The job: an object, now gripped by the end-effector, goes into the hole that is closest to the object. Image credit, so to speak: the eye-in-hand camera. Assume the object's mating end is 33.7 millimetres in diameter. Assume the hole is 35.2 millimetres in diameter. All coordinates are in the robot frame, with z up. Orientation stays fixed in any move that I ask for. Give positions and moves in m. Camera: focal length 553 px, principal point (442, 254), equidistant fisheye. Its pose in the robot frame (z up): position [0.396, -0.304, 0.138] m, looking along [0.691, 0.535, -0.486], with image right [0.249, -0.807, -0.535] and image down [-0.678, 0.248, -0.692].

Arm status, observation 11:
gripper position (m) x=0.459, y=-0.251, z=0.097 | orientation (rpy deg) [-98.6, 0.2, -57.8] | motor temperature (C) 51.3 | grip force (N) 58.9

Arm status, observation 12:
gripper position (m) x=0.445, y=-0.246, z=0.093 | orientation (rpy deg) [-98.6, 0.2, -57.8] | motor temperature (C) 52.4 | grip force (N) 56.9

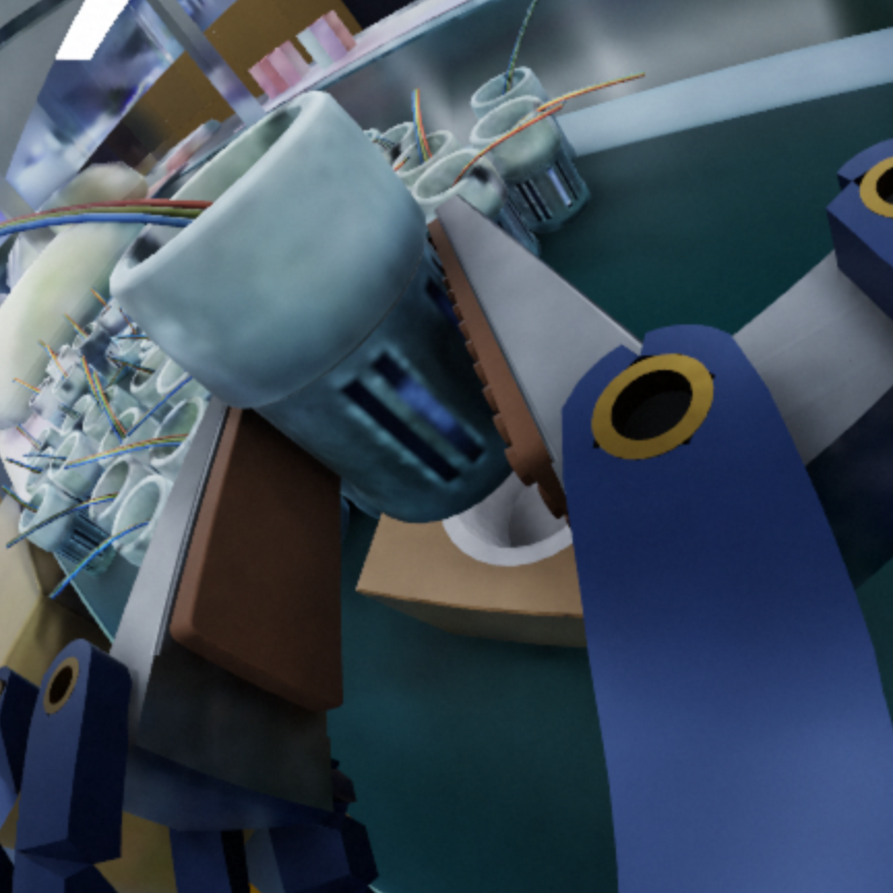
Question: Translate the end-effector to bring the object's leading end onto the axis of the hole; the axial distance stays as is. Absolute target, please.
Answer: x=0.454, y=-0.242, z=0.093
